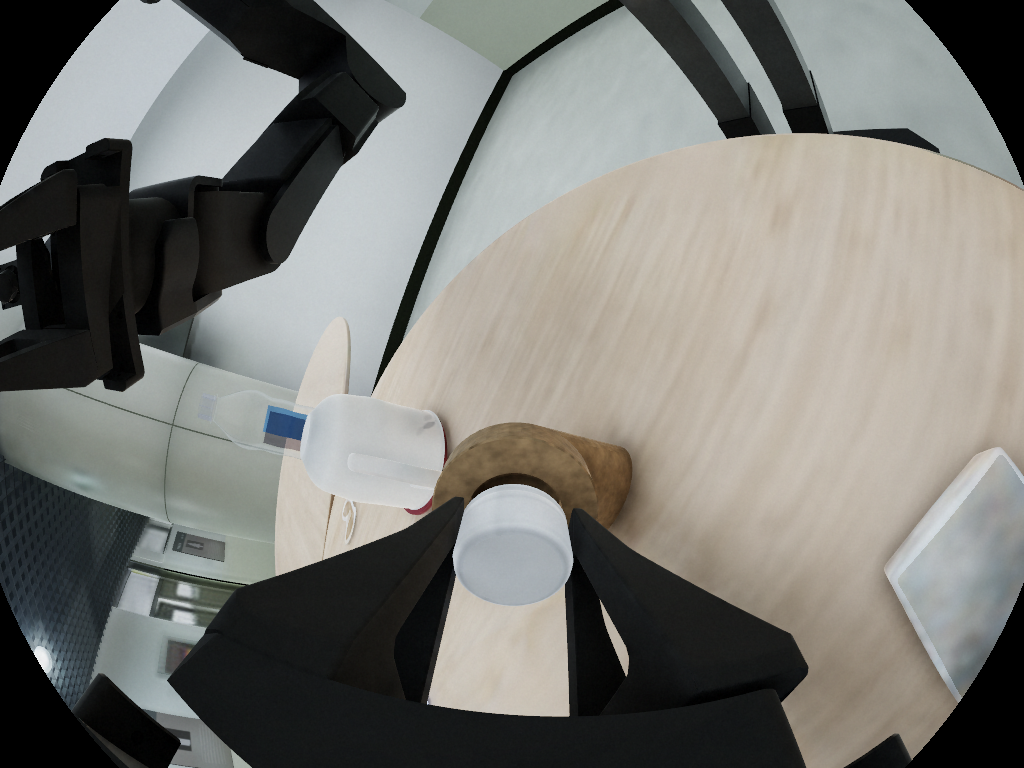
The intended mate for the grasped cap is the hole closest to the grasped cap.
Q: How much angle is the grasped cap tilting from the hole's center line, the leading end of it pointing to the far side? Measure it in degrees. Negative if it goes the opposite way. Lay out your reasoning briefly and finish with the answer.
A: If it were straight, the grasped cap would be seen about 33° from end-on
It's seen about 37° from end-on
Its back end leans 37 - 33 = 4° to the far side, so its leading end points to the near side
Answer: -4
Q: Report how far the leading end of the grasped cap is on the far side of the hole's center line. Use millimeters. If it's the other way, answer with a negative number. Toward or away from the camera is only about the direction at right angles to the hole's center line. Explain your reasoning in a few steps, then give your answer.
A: Leading end at (513, 523), hole at (515, 515)
Gap along the axis ≈ 18.1 mm
Pushed straight in, it lands at (514, 496)
Its miss has a component of 19.0 px to the near side
Scale that way ≈ 2.37 px/mm
Offset = 19.0 / 2.37 = 8.0 mm
Answer: -8.0
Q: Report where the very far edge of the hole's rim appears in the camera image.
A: (513, 552)
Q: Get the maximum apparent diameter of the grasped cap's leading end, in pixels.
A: 100
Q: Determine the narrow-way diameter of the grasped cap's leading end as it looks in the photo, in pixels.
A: 78
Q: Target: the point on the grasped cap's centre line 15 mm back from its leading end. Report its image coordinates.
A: (512, 555)
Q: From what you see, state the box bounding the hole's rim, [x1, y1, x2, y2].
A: [467, 473, 562, 552]
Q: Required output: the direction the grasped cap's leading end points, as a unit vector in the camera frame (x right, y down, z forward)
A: [0.02, -0.27, 0.96]
